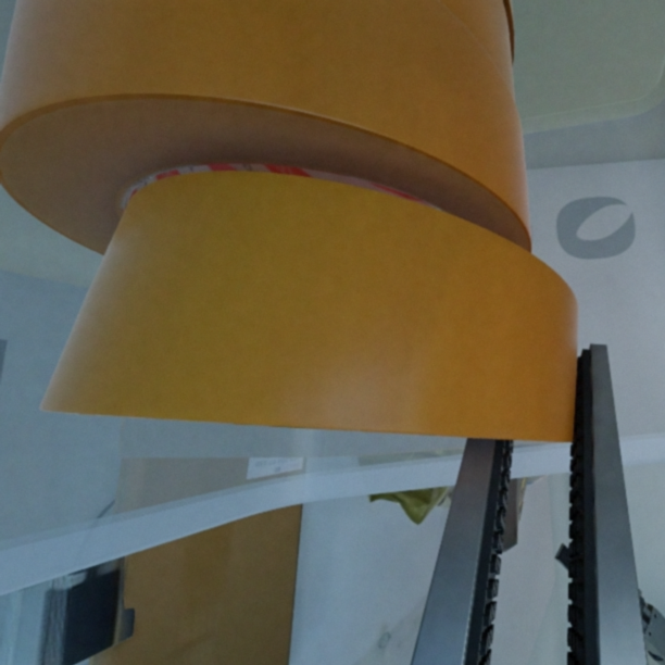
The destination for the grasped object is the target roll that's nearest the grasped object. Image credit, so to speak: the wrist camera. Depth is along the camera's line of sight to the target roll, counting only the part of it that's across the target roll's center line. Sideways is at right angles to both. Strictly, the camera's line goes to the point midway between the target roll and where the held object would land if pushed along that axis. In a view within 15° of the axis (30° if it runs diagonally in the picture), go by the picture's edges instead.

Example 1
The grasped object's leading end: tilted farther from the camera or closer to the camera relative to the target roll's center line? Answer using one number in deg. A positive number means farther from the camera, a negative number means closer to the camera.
+1
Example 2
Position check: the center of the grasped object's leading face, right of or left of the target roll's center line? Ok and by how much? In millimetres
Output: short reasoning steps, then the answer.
Leading end at (401, 302), target roll at (345, 259)
Gap along the axis ≈ 11.4 mm
Pushed straight on, it lands at (400, 264)
Its miss has a component of 55.3 px right
Scale that way ≈ 4.04 px/mm
Offset = 55.3 / 4.04 = 13.7 mm
Final answer: 13.7 mm right
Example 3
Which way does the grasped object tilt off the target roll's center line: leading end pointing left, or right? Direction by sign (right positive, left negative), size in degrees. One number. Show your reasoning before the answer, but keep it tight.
Leading end at (401, 302)
30 mm back along its center line: (381, 409)
If it were straight, that would be at (403, 409)
The difference has a component of 22.3 px left
At about 4.17 px/mm, that's 22.3 / 4.17 = 5.3 mm
Its back end leans asin(5.3 / 30) = 10° that way, so its leading end points right
Final answer: +10
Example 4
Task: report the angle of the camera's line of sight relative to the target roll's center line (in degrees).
67
